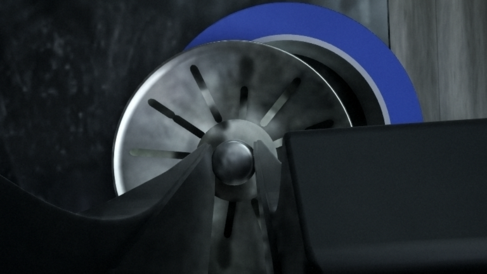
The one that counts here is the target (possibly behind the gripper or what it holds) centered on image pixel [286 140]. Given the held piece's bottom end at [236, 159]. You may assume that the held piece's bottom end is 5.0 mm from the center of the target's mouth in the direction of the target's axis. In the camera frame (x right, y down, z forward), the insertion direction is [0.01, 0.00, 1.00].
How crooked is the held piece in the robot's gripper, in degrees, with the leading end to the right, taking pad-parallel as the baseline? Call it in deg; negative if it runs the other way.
0
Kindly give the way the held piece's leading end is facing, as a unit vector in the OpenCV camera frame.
[0.03, -0.05, 1.00]
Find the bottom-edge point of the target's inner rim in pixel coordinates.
[286, 241]
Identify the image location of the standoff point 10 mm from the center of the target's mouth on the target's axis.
[288, 140]
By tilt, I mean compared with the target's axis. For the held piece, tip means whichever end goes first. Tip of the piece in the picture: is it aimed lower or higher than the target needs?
higher
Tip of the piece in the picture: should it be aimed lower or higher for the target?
lower
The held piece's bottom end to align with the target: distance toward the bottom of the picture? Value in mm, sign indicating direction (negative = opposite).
-7.0
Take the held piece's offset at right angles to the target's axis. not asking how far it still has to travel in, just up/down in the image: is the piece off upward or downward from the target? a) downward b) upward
a
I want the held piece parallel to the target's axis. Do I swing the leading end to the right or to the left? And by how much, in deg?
left, 1 deg
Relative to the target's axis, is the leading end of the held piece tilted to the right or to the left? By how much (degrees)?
right, 1 deg
